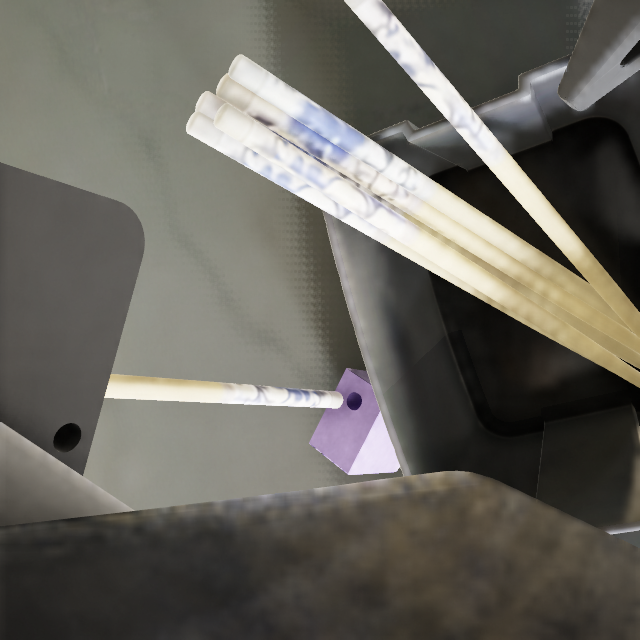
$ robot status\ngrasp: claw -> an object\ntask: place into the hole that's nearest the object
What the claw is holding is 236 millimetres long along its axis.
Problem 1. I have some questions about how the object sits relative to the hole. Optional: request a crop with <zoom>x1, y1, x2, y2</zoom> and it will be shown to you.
<zoom>290, 350, 390, 450</zoom>
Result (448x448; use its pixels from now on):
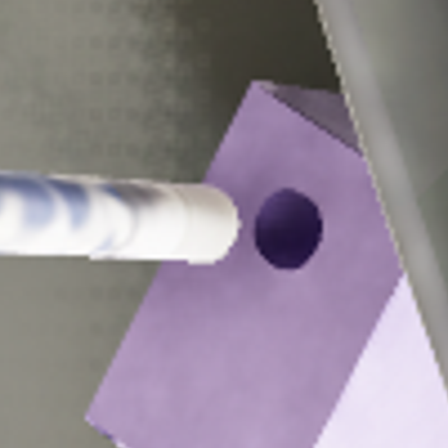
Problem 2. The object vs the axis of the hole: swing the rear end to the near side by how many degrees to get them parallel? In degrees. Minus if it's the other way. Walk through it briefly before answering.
If it were straight, the object would be seen about 34° from end-on
It's seen about 35° from end-on
Its rear end leans 35 - 34 = 1° to the far side, so its leading end points to the near side
Final answer: 1
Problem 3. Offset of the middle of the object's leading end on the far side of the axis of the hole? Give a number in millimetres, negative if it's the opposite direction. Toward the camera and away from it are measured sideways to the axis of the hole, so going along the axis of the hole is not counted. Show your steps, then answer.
Leading end at [212, 224], hole at [287, 229]
Gap along the axis ≈ 2.4 mm
Pushed straight in, it lands at [226, 225]
Its miss has a component of 61.6 px to the far side
Scale that way ≈ 8.33 px/mm
Offset = 61.6 / 8.33 = 7.4 mm
Final answer: 7.4
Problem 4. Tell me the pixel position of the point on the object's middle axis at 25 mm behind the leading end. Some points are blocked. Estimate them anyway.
[60, 214]
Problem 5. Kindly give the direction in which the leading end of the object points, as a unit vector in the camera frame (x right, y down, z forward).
[0.59, 0.13, 0.80]
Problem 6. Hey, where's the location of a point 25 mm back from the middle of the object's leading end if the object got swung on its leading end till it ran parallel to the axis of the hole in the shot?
[63, 210]
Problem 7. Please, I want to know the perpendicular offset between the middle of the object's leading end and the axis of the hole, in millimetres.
7.4 mm
